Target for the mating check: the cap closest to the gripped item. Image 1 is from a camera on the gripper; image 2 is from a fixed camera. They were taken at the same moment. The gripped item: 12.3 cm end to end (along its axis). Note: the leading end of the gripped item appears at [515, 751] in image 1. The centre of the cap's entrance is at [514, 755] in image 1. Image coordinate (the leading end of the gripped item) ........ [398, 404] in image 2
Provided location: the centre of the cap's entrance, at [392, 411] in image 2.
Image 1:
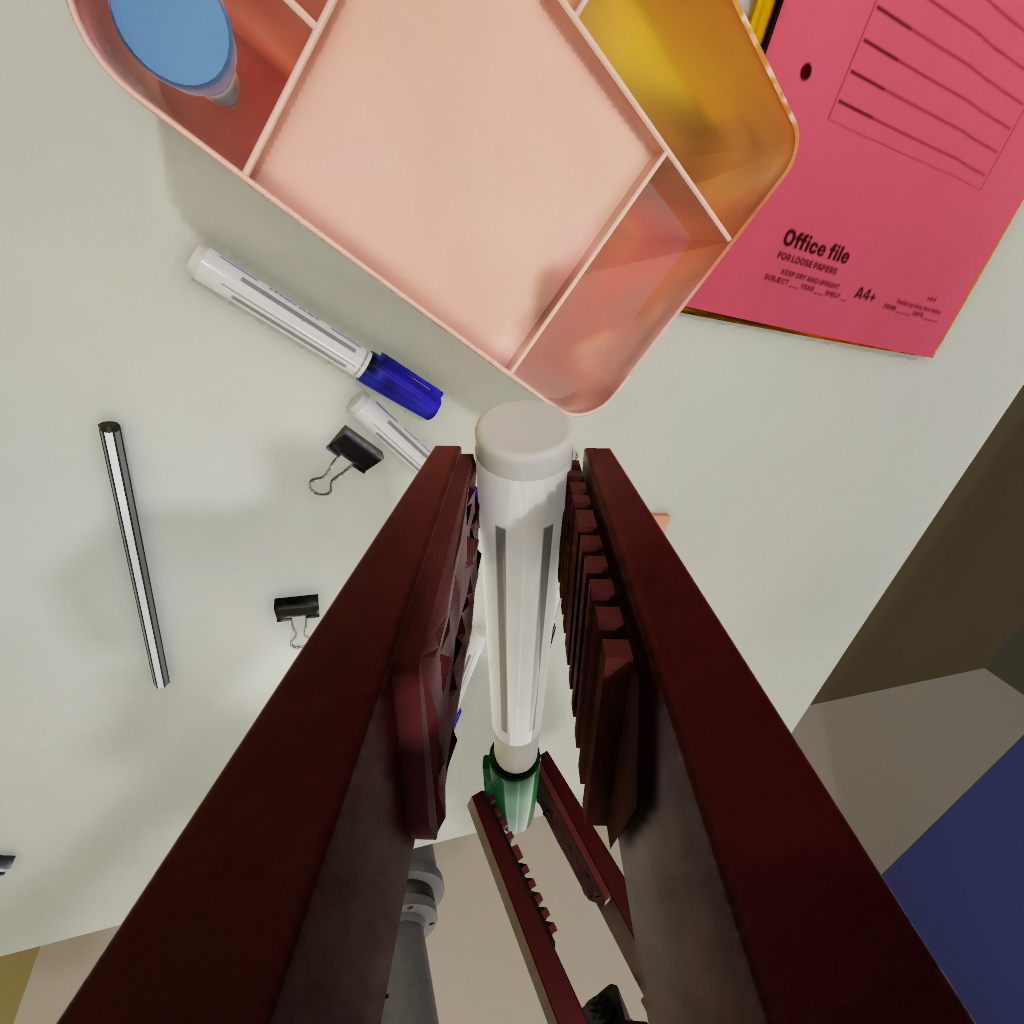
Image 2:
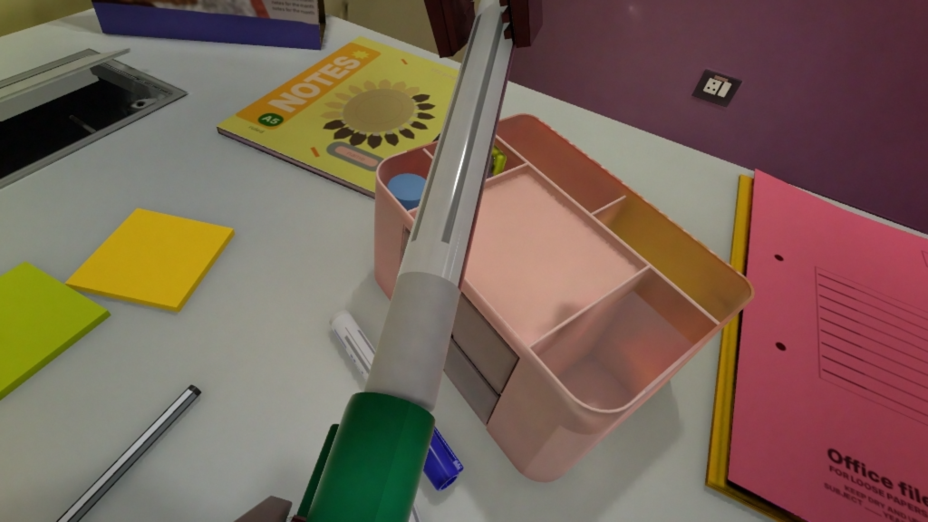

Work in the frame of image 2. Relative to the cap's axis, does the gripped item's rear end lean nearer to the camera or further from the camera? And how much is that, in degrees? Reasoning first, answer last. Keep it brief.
Leading end at [398, 404]
50 mm back along its center line: [453, 189]
If it were straight, that would be at [458, 208]
The difference has a component of 17.9 px nearer to the camera
At about 2.87 px/mm, that's 17.9 / 2.87 = 6.2 mm
Its rear end leans asin(6.2 / 50) = 7° that way, so its leading end points further from the camera
Answer: Nearer, 7 deg
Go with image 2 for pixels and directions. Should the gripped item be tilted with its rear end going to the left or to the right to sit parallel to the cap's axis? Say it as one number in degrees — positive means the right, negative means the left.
3
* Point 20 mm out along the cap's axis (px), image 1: [514, 721]
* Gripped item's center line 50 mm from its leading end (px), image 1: [517, 677]
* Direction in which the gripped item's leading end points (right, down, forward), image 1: [0.00, 0.70, 0.72]
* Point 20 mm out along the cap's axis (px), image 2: [422, 316]
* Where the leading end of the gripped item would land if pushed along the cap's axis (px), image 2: [395, 412]
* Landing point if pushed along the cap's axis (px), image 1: [516, 753]
